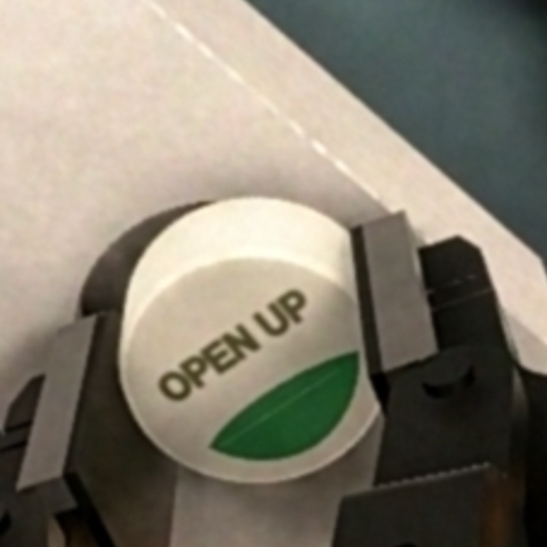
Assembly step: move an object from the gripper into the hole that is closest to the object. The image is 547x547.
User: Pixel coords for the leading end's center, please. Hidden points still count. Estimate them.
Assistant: [255, 315]

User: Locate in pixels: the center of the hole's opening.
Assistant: [222, 336]

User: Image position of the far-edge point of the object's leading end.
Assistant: [252, 427]

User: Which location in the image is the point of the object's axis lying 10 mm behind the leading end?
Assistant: [254, 355]

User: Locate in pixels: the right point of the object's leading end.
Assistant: [385, 319]

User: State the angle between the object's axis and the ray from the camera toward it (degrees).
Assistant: 28°

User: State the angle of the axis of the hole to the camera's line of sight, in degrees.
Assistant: 29°

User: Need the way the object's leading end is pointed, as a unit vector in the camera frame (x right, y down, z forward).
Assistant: [0.02, -0.44, 0.90]

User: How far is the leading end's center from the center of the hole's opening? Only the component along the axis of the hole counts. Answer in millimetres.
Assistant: 3 mm

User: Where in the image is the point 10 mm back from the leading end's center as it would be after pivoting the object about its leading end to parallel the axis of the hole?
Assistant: [255, 356]

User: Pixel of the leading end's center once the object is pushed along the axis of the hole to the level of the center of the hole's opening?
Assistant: [255, 303]

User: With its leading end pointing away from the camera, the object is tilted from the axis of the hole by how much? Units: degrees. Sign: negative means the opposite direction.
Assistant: 0

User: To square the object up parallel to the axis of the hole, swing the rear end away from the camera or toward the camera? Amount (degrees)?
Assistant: 0°

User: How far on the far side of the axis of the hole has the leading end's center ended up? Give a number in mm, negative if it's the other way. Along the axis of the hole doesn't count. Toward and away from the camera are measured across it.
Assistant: -5
